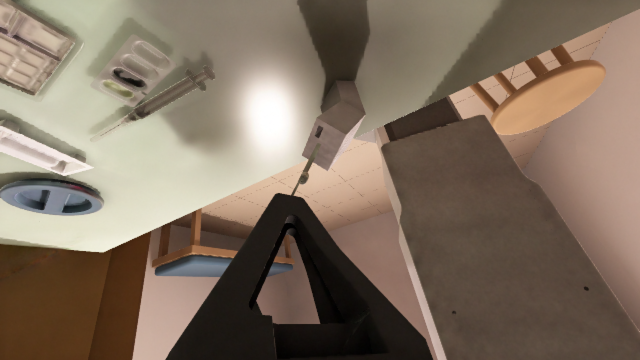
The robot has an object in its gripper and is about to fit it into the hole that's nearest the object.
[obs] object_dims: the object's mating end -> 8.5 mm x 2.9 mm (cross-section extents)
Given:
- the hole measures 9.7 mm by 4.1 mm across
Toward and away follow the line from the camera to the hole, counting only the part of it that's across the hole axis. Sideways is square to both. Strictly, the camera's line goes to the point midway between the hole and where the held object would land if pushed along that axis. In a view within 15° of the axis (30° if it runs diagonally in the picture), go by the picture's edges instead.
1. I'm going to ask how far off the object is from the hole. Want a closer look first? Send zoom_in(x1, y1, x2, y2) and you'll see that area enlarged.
zoom_in(250, 100, 350, 200)
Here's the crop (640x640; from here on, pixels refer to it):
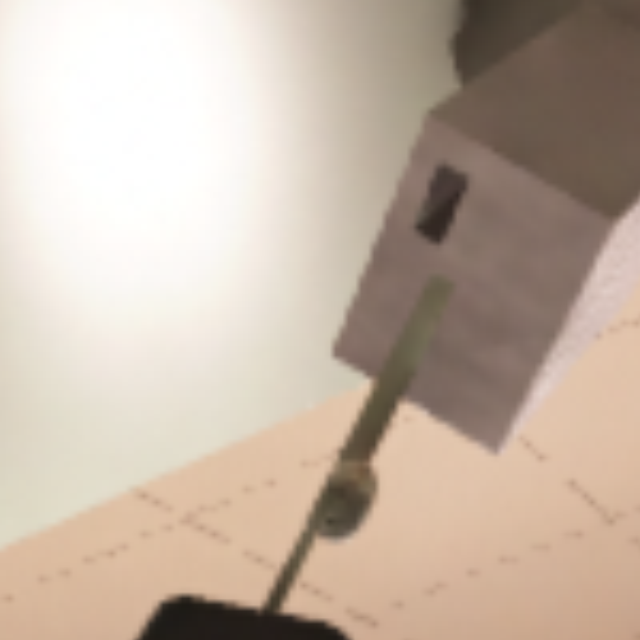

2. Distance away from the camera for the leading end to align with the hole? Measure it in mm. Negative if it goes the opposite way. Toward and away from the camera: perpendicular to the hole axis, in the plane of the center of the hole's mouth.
2.5

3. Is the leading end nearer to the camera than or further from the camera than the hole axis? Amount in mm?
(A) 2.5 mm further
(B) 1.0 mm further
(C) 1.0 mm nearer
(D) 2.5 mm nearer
D

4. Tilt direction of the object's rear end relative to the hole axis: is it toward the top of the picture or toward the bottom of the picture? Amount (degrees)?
10° down

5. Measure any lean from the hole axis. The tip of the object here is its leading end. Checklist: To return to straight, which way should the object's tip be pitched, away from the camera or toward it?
The tip should be pitched 5° toward the camera.

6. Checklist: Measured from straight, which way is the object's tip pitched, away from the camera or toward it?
The tip is pitched 5° away from the camera.

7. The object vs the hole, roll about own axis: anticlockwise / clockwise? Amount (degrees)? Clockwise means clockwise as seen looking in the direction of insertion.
1° clockwise
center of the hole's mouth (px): (440, 204)
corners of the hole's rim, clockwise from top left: (440, 160), (470, 178), (440, 246), (412, 229)
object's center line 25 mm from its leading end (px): (381, 407)
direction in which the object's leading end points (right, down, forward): [0.22, -0.57, 0.79]
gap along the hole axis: 16.1 mm
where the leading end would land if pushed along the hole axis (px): (494, 239)
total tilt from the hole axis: 11°
